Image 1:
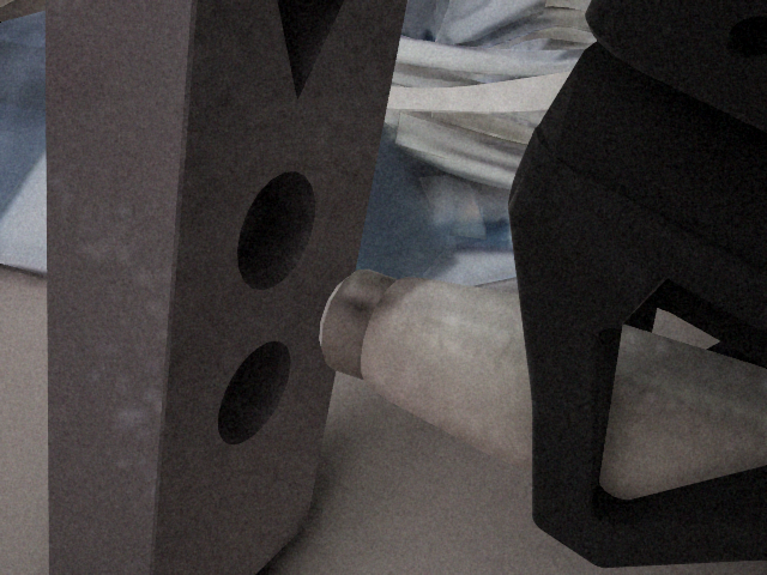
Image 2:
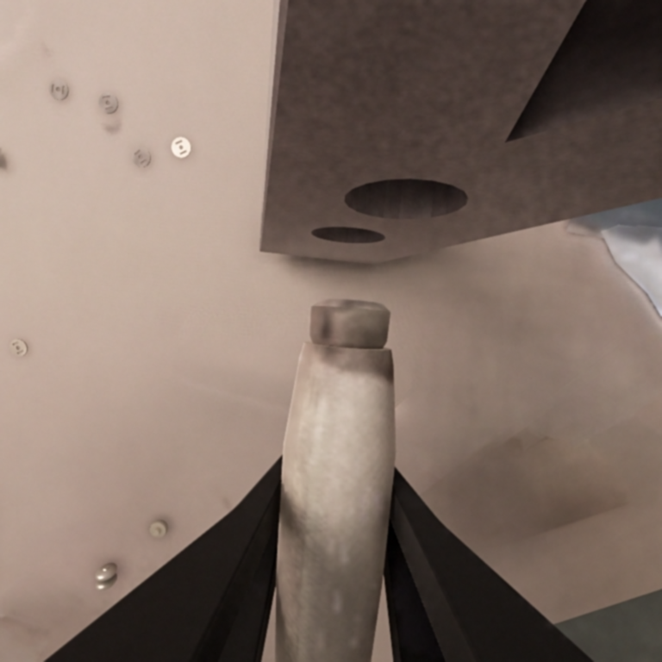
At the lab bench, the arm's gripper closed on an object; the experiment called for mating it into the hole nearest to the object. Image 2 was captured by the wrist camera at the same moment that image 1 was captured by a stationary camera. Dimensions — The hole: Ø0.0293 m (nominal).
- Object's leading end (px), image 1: (344, 316)
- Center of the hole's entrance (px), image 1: (278, 231)
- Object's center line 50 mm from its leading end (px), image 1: (571, 395)
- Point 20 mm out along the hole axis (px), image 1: (350, 260)
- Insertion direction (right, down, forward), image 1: [-0.86, -0.35, 0.38]
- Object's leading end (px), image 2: (350, 302)
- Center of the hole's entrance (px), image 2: (403, 203)
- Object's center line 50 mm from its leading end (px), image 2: (336, 479)
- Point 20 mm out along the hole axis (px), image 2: (395, 284)
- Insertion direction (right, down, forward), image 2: [0.08, -0.99, -0.12]
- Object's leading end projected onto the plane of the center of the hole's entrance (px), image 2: (358, 208)
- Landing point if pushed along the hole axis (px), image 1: (251, 276)
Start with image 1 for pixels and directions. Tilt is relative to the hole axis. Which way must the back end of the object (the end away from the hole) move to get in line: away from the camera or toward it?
Away from the camera
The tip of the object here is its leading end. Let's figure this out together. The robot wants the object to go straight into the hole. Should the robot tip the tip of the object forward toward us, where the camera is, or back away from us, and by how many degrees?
Forward toward us, 4 degrees.
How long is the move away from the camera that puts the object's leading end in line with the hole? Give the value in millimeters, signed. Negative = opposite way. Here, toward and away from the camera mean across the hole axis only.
3.4
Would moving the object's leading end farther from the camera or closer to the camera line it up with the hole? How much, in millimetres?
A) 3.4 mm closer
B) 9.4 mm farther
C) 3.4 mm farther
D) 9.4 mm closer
C
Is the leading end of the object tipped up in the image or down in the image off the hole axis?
Down
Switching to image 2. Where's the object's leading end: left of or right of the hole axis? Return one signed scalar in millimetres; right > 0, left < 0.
-11.3
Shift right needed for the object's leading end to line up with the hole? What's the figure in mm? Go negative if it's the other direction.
11.3
